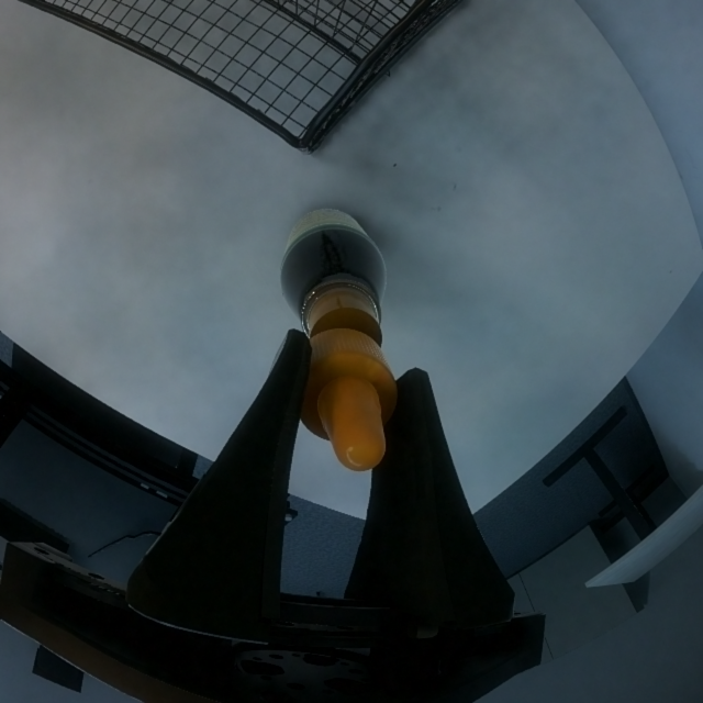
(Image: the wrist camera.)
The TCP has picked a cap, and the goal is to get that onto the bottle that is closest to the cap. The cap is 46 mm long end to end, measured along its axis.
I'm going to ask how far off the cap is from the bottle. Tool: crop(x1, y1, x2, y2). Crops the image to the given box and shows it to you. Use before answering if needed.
crop(200, 310, 490, 600)
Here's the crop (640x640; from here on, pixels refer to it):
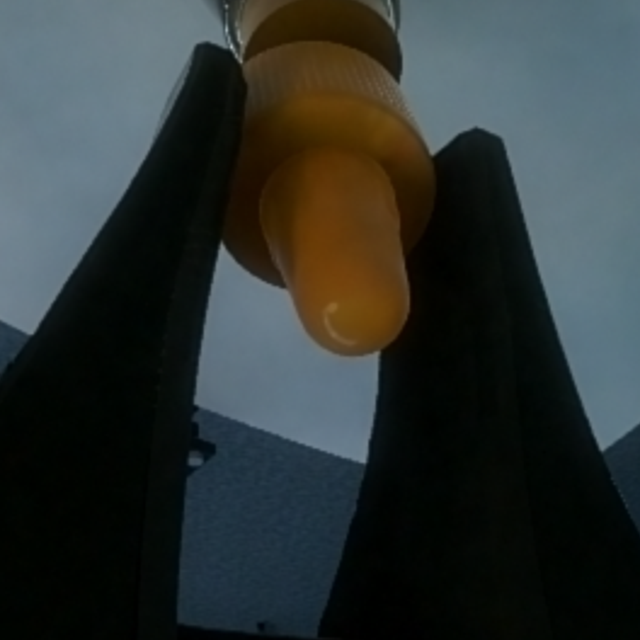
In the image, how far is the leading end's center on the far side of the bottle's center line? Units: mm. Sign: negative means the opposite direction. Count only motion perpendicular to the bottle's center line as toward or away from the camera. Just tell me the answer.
7
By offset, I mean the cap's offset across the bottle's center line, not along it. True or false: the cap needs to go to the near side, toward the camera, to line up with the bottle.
True
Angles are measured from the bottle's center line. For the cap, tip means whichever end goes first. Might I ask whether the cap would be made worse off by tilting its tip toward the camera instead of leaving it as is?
No
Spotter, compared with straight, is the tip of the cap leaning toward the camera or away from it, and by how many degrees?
Away from the camera, 8°
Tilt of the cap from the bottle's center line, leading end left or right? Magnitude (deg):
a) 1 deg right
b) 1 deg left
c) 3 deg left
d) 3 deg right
c
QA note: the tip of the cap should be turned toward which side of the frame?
Right
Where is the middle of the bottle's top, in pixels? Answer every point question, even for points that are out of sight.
x=322, y=70
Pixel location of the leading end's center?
x=308, y=138
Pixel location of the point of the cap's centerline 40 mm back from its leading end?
x=352, y=297
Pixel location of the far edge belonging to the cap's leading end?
x=325, y=225
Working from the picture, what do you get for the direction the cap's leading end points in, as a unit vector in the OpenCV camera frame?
[-0.14, -0.36, 0.92]
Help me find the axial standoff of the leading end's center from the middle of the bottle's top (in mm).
8 mm
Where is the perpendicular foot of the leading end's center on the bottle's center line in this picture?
x=327, y=96
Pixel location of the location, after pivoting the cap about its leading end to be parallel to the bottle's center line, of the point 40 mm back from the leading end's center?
x=339, y=339
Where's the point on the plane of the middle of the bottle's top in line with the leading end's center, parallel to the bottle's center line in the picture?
x=304, y=111
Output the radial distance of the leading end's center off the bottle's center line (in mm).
8 mm
